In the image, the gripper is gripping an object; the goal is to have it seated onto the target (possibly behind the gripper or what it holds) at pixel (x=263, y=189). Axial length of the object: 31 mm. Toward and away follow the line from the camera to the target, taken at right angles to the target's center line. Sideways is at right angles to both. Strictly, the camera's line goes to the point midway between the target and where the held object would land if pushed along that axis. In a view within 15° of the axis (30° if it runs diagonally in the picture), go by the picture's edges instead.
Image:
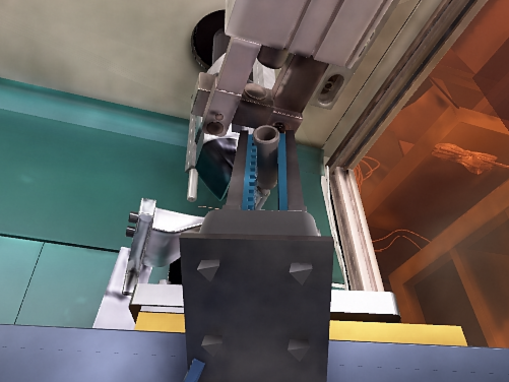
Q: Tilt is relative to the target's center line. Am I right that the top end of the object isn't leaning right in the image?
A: Yes
